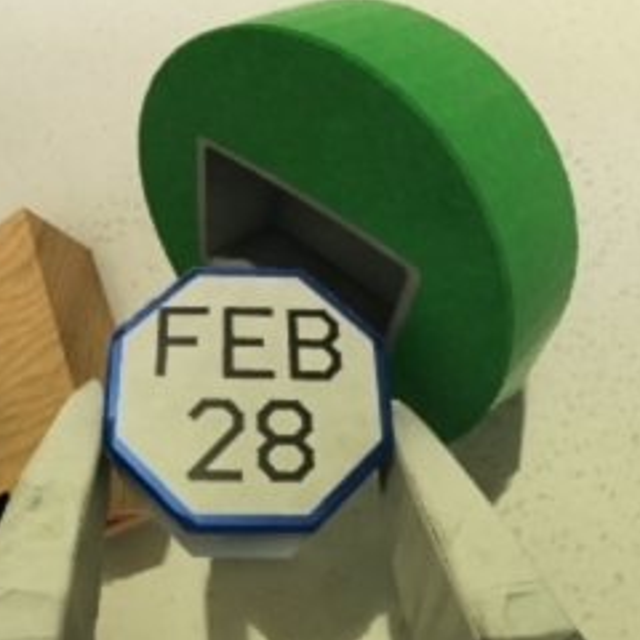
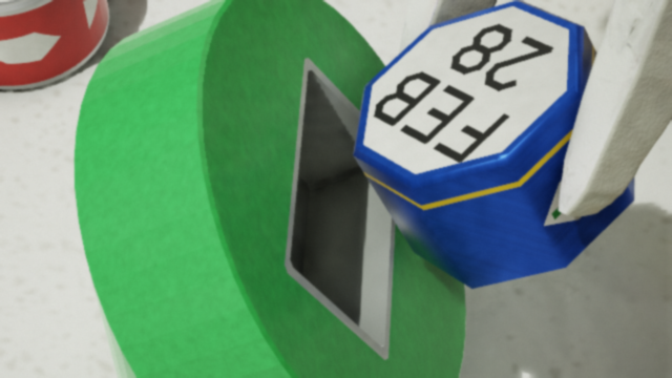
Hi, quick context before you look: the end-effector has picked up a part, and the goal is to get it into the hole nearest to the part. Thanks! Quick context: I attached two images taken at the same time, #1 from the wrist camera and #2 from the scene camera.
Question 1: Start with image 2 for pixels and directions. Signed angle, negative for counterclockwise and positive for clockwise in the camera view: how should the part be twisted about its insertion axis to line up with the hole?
-7°

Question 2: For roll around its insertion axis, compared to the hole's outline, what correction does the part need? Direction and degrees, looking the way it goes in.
Counterclockwise 7°

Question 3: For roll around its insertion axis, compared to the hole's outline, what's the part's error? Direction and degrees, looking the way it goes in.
Clockwise 7°

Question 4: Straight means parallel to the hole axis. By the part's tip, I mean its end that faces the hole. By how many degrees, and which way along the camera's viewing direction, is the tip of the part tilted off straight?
5° toward the camera

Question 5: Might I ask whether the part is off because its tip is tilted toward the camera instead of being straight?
Yes

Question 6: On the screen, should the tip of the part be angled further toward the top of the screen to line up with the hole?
No

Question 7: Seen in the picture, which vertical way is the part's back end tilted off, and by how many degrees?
Down, 5°

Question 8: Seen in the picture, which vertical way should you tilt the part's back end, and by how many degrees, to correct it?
Up, 5°

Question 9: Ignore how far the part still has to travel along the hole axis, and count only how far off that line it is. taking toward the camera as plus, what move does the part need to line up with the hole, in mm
+19.3 mm

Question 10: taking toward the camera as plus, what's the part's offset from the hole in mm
-19.3 mm

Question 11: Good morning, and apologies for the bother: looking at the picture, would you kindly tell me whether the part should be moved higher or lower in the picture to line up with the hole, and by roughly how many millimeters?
Lower, by 4.4 mm

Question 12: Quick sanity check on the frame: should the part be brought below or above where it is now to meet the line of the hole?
Below
